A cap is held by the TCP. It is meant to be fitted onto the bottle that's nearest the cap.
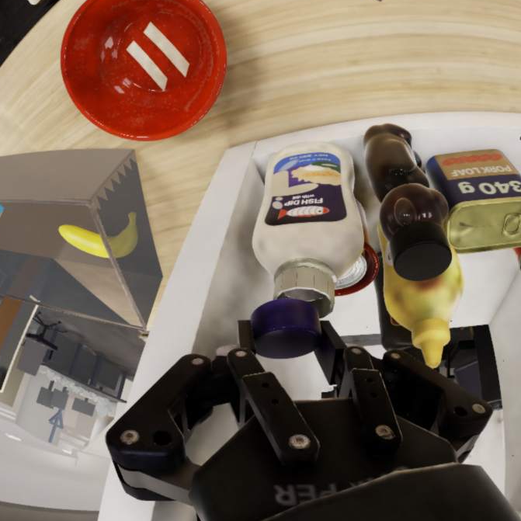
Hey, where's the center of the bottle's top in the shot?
(303,305)
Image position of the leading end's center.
(283,318)
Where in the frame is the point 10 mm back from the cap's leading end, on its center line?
(285,333)
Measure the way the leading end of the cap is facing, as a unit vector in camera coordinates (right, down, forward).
[-0.03, -0.83, 0.56]
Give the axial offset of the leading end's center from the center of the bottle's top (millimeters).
7
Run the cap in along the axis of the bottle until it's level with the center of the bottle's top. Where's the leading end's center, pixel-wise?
(284,307)
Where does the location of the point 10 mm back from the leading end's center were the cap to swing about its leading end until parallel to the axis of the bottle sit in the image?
(281,333)
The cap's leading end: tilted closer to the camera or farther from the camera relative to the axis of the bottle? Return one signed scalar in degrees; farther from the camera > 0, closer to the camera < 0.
1
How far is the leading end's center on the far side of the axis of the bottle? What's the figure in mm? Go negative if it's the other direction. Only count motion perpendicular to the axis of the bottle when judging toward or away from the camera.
4
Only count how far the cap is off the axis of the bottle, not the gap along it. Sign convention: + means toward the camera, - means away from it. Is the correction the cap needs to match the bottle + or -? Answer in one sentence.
The correction is +.
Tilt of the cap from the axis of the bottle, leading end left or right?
left
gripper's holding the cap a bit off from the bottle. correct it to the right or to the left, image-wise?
to the right
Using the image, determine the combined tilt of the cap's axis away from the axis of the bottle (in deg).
11
